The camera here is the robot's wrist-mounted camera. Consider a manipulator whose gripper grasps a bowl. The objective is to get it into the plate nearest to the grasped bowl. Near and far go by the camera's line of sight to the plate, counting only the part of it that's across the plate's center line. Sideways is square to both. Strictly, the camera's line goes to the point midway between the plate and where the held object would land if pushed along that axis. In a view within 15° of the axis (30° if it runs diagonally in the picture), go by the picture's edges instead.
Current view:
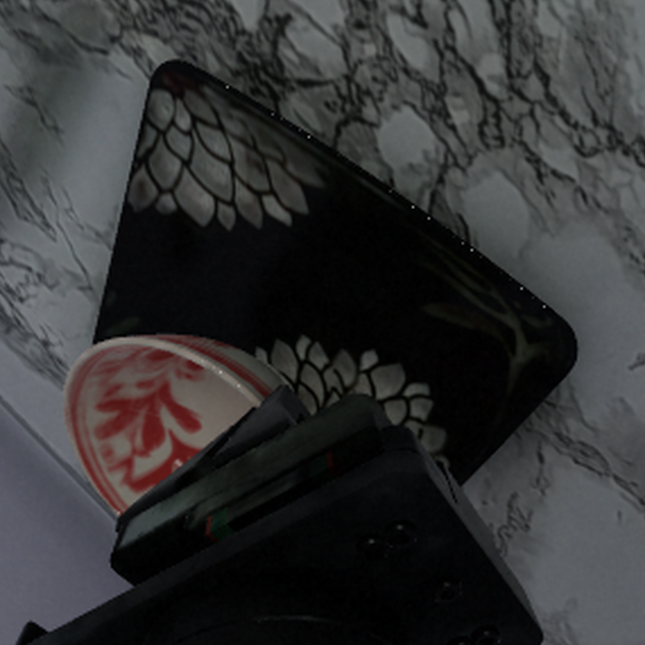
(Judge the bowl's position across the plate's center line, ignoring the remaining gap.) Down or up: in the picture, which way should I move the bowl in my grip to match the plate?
up
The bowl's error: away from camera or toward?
Away from the camera.
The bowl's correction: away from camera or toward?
Toward the camera.
